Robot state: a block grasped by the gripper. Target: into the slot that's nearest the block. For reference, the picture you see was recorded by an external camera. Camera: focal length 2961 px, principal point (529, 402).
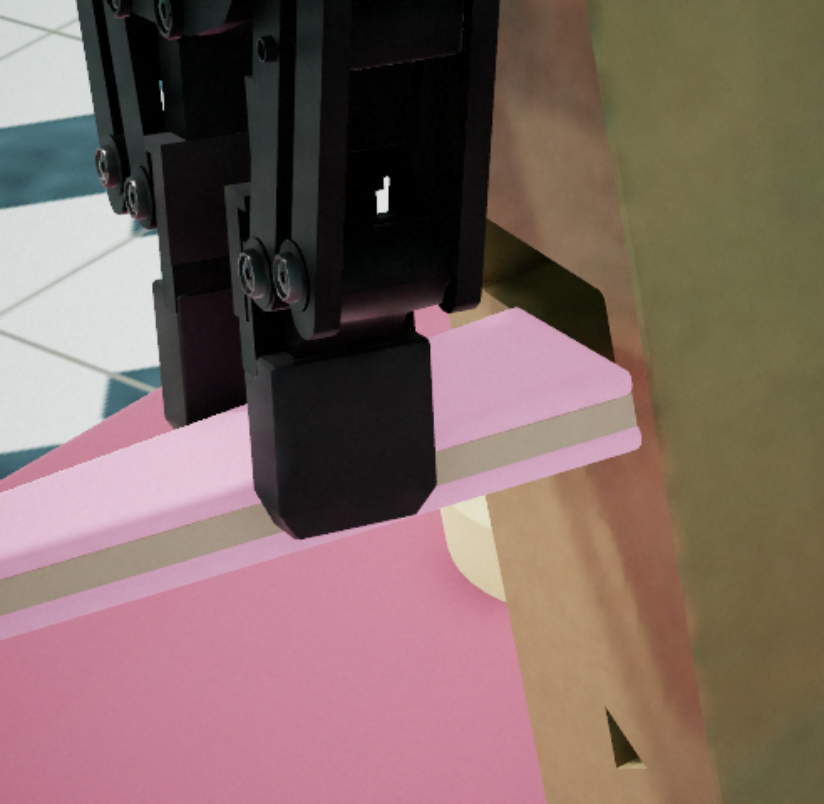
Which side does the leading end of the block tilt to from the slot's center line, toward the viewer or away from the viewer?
Toward
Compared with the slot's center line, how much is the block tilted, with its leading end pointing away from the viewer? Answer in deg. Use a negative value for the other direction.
-3
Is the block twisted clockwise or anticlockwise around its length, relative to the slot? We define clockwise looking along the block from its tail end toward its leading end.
Anticlockwise
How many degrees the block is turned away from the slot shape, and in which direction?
8° counterclockwise
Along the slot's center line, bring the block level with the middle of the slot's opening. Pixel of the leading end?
(617, 357)
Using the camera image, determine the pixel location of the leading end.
(581, 373)
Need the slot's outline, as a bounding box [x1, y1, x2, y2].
[464, 204, 618, 382]
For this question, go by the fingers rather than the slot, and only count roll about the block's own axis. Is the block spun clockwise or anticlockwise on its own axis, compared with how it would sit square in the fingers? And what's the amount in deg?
Clockwise, 1 degree
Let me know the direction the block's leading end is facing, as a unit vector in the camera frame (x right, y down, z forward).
[0.90, -0.29, 0.33]
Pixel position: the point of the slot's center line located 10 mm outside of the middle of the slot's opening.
(467, 321)
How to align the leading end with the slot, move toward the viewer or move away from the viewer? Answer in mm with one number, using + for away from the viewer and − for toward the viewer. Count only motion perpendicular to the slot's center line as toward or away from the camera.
13.1
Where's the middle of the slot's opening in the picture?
(539, 290)
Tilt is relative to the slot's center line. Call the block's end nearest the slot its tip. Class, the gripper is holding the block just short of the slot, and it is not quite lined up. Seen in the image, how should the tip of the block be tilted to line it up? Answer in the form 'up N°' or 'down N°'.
up 5°
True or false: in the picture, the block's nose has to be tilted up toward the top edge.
True
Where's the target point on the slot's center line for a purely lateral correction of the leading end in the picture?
(504, 305)
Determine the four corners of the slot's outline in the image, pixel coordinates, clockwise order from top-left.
(464, 204), (603, 292), (618, 382), (481, 289)
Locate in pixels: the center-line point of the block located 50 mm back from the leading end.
(171, 507)
